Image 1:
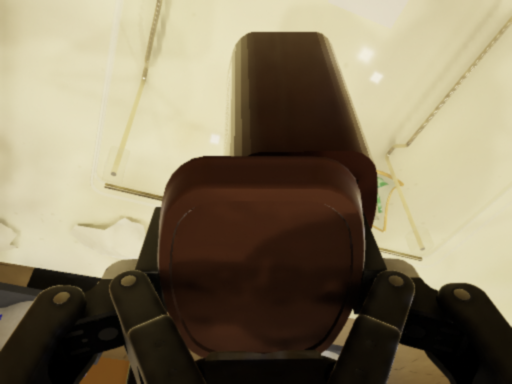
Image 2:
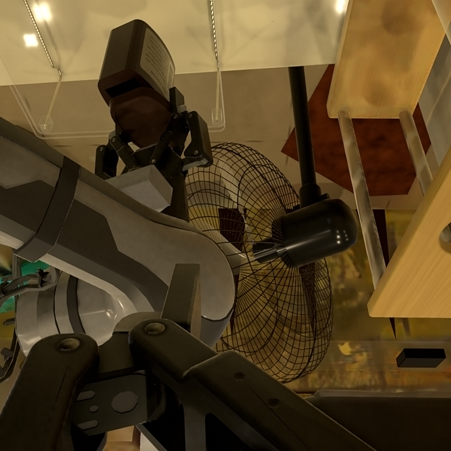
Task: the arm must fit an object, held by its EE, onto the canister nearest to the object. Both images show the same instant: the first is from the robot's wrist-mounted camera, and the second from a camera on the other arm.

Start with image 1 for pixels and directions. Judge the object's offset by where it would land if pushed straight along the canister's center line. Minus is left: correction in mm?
15 mm

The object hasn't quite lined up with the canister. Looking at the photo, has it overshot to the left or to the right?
It has overshot to the left.

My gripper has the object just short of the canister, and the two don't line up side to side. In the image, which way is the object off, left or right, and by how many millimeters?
Left, 15 mm

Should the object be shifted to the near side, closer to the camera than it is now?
No

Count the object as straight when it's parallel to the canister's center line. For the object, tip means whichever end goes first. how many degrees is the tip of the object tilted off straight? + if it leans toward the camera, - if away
-6°
